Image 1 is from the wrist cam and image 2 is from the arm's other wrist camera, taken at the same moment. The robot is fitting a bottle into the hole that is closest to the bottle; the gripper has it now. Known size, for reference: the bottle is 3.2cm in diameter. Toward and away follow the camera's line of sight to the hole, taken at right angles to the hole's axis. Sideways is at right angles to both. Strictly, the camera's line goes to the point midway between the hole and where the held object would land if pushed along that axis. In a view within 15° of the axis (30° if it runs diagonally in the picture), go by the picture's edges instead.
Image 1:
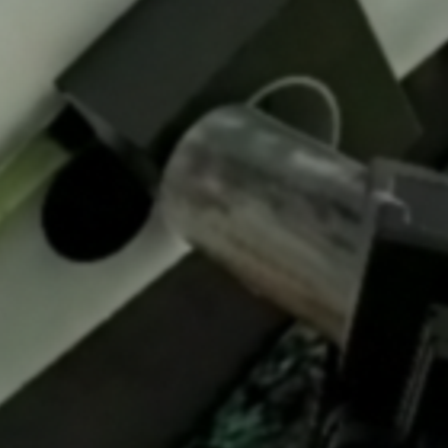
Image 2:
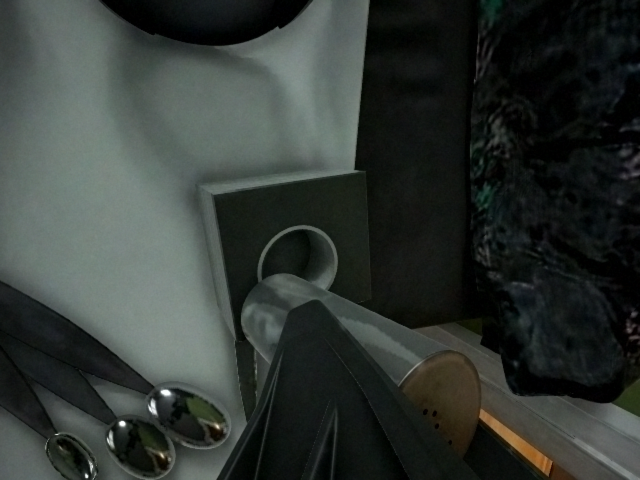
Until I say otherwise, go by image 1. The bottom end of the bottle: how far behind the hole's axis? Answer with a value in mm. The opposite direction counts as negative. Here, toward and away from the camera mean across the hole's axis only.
-15.2
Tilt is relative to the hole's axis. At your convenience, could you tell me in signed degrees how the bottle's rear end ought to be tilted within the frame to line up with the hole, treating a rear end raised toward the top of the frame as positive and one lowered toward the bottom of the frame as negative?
-3°
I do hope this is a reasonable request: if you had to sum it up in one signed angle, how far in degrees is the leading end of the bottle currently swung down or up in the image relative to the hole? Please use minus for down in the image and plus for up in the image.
-3°
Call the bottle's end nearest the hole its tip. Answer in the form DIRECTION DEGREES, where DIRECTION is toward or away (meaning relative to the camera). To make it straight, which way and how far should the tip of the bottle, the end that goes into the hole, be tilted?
away 5
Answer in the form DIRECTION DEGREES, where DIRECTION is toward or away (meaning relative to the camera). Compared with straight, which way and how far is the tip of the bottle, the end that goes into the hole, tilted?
toward 5
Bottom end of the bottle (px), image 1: (218, 174)
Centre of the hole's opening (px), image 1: (280, 150)
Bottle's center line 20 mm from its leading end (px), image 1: (284, 213)
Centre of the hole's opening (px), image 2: (299, 268)
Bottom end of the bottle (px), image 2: (279, 312)
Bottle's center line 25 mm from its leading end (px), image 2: (309, 334)
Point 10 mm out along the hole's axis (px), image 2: (310, 275)
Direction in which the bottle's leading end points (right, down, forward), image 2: [-0.51, -0.12, 0.85]
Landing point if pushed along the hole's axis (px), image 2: (277, 309)
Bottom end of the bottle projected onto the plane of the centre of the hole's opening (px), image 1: (210, 168)
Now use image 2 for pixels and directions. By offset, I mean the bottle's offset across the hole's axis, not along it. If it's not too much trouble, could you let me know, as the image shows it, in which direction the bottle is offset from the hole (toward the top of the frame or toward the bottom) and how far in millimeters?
Toward the bottom of the frame, 18.6 mm
